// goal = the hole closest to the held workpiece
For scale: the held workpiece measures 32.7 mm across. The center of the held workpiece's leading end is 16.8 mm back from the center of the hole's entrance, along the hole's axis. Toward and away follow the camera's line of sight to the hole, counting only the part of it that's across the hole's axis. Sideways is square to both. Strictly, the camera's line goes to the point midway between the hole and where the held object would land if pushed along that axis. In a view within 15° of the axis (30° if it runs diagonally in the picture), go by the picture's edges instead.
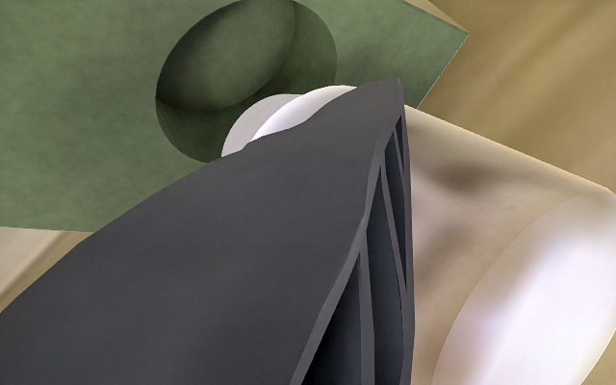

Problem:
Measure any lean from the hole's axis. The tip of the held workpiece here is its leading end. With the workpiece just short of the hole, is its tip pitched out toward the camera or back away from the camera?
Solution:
Back away from the camera
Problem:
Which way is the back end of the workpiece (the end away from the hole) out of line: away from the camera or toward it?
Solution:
Toward it
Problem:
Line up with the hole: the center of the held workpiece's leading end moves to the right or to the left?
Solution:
Right
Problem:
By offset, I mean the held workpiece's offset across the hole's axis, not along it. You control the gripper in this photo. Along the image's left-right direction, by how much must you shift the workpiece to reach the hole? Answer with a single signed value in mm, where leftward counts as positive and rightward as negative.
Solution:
-2.9 mm
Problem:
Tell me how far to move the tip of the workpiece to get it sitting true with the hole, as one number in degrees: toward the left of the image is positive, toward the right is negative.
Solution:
-14°
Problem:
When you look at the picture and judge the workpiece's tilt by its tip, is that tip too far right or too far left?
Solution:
The tip is too far left.
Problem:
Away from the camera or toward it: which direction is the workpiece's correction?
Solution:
Toward the camera.
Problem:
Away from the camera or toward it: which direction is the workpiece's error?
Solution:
Away from the camera.
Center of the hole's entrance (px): (251, 89)
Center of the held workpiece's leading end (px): (277, 155)
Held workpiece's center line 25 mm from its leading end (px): (365, 214)
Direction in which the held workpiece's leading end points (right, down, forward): [-0.54, -0.39, 0.75]
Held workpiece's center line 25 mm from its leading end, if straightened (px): (346, 257)
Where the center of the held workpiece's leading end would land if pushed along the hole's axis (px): (241, 101)
